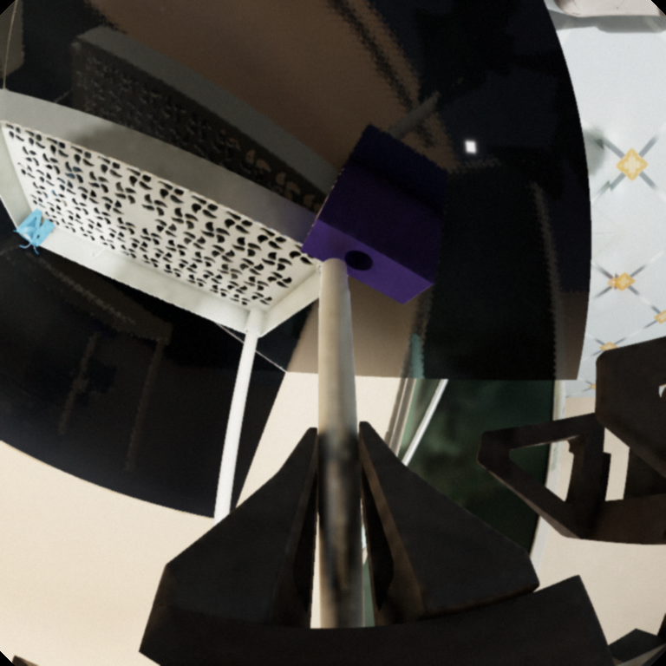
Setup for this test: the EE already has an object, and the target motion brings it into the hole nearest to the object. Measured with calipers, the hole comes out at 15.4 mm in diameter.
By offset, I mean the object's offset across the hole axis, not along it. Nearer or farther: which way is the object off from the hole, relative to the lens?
Nearer
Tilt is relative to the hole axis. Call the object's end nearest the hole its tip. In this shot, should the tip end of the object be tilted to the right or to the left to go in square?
It should be tilted to the right.
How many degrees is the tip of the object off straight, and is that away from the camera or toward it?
8°, away from the camera
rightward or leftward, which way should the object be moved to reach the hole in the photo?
rightward
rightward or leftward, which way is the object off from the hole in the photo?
leftward
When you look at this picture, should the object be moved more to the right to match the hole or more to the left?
right
